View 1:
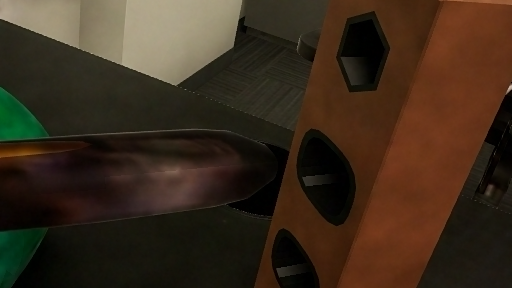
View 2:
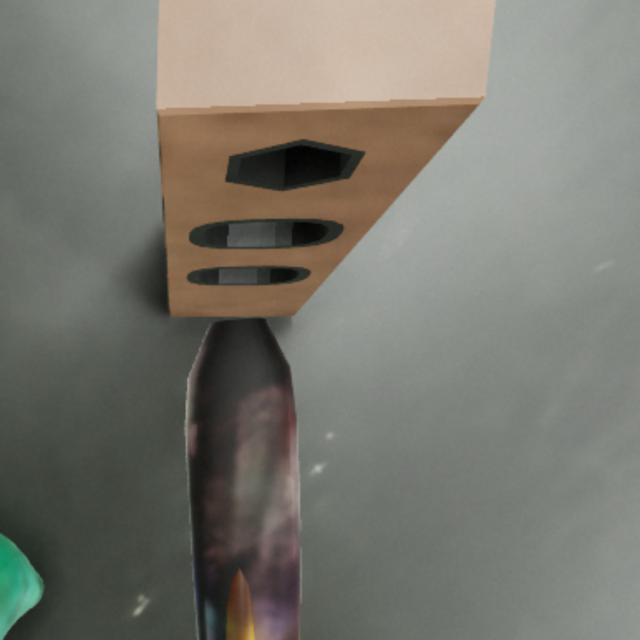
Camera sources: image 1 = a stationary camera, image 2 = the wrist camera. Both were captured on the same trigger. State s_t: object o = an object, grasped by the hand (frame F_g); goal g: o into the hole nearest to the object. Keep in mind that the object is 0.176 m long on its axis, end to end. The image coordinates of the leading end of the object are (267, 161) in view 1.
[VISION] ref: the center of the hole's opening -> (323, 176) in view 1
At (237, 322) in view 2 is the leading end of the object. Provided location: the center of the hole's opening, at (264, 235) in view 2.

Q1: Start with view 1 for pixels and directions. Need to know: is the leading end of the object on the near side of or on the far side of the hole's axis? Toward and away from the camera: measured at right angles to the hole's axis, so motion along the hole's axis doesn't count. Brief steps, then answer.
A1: View 1: leading end at (267, 161), hole at (323, 176)
View 2: leading end at (237, 322), hole at (264, 235)
Let g be the gap along the axis, d the offset away from view 1's camera, and s the offset downward in view 1
s ≈ -5.3 mm
In view 1 it looks 14.5 mm out along the axis: 0.84 g + 0.54 d + 0.01 s = 14.5
In view 2 it looks -4.1 mm across the axis (right is positive): -0.85 d + 0.53 s = -4.1
Solving: g = 16.3 mm, d = 1.5 mm
So: Far side
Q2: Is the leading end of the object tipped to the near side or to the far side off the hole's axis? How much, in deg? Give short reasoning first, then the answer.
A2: Leading end at (267, 161)
50 mm back along its center line: (77, 174)
If it were straight, that would be at (74, 178)
The difference has a component of 2.6 px to the near side
At about 0.71 px/mm, that's 2.6 / 0.71 = 3.7 mm
Its back end leans asin(3.7 / 50) = 4° that way, so its leading end points to the far side
So: 4° to the far side
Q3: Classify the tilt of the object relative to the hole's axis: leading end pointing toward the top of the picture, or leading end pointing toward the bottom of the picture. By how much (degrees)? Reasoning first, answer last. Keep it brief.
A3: Leading end at (267, 161)
50 mm back along its center line: (77, 174)
If it were straight, that would be at (74, 178)
The difference has a component of 3.7 px toward the top of the picture
At about 4.42 px/mm, that's 3.7 / 4.42 = 0.8 mm
Its back end leans asin(0.8 / 50) = 1° that way, so its leading end points toward the bottom of the picture
So: 1° down
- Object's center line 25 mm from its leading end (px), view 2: (238, 453)
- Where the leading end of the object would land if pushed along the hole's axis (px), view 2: (242, 230)
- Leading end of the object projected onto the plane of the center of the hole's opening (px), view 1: (318, 157)
